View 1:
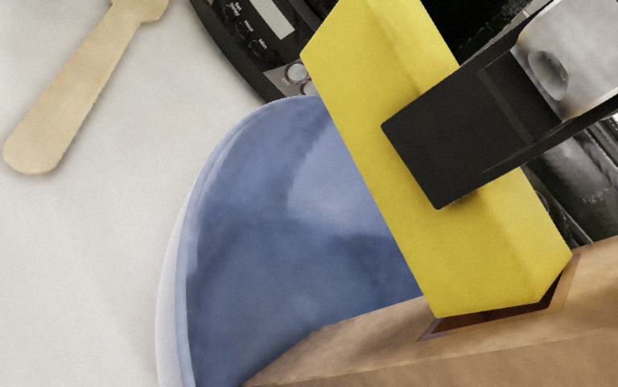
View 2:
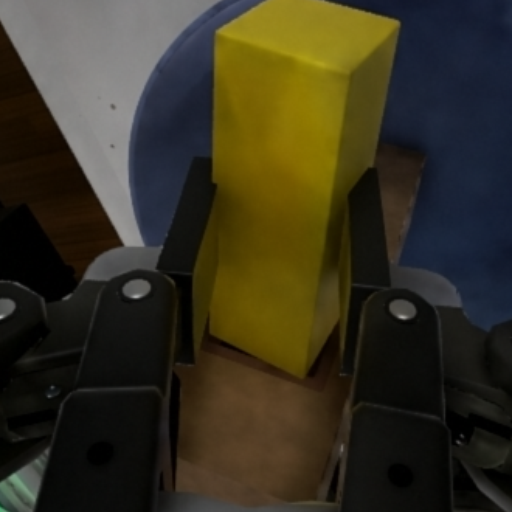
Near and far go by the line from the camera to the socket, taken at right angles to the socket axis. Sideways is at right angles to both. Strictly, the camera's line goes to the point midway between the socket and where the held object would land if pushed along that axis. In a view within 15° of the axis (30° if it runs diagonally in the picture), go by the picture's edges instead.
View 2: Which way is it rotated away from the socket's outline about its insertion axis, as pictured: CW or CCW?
CW
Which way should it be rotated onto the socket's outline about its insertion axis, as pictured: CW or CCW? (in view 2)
CCW
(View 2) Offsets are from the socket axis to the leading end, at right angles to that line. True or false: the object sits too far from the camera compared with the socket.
False
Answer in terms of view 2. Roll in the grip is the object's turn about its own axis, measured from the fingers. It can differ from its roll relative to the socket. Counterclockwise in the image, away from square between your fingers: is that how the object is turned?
No
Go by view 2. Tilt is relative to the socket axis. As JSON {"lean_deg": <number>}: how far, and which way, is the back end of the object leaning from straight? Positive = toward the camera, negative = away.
{"lean_deg": 1.7}
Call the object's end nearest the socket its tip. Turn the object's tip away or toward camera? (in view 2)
toward
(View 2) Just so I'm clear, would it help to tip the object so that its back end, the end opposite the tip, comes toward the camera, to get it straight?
No
